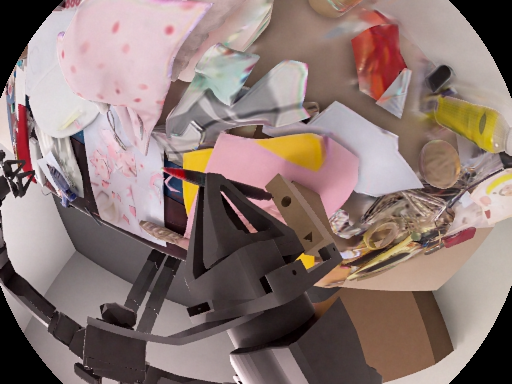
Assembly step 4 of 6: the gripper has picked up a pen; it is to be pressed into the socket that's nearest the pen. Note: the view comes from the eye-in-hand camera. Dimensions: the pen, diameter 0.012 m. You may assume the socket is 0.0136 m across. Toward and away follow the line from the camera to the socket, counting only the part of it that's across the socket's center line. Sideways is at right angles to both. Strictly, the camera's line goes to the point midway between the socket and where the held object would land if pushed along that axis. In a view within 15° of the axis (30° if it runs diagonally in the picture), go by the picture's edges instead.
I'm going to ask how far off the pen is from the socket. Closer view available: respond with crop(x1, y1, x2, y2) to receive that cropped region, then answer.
crop(210, 130, 310, 230)
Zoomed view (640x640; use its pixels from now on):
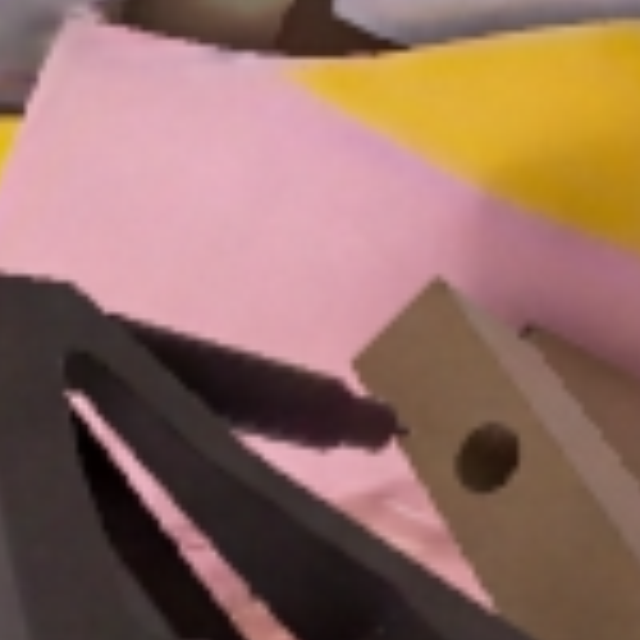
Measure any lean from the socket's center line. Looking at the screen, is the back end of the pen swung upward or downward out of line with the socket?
downward
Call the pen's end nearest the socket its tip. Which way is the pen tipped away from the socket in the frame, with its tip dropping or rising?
rising
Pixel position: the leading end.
(408, 434)
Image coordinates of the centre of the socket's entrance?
(487, 458)
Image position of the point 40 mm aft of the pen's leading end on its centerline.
(214, 384)
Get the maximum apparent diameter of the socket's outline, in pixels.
76 px
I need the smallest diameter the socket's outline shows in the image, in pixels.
60 px
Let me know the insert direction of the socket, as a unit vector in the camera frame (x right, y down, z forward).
[0.65, 0.34, 0.67]
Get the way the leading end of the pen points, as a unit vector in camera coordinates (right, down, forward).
[0.76, 0.20, 0.62]
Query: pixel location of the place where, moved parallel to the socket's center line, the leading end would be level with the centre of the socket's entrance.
(481, 474)
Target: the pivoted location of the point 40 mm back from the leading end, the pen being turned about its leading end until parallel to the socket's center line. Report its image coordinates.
(241, 343)
